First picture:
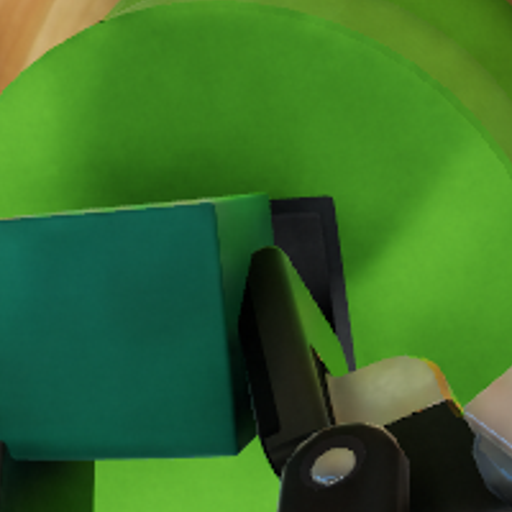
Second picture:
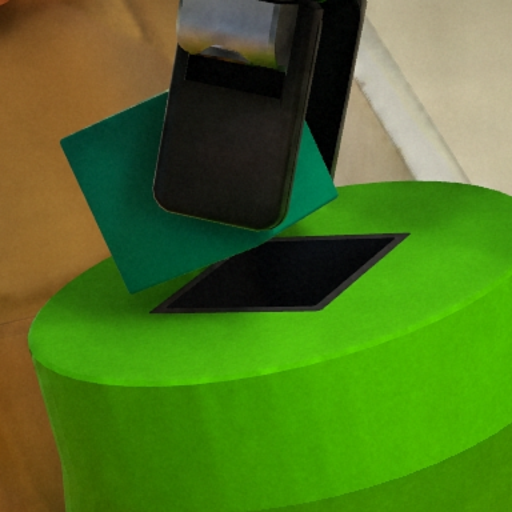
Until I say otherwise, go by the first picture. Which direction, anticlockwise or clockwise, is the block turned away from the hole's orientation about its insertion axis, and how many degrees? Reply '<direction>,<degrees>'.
anticlockwise,2

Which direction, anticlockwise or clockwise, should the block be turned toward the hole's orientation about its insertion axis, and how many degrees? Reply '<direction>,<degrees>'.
clockwise,2

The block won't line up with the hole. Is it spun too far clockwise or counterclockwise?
It's spun 2° too far counterclockwise.

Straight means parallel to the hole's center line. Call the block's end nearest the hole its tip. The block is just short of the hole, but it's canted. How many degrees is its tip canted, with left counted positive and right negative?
+2°

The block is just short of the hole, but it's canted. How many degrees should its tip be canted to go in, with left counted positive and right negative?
-2°

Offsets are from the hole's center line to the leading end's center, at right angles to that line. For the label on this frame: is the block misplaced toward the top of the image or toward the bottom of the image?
Top

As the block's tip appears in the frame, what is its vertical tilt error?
Tip tilted down

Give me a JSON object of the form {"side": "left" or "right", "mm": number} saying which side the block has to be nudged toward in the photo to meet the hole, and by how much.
{"side": "right", "mm": 5}

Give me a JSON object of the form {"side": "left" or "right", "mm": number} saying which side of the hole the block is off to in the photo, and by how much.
{"side": "left", "mm": 5}

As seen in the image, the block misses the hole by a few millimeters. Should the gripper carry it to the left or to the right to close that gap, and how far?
To the right, 5 mm
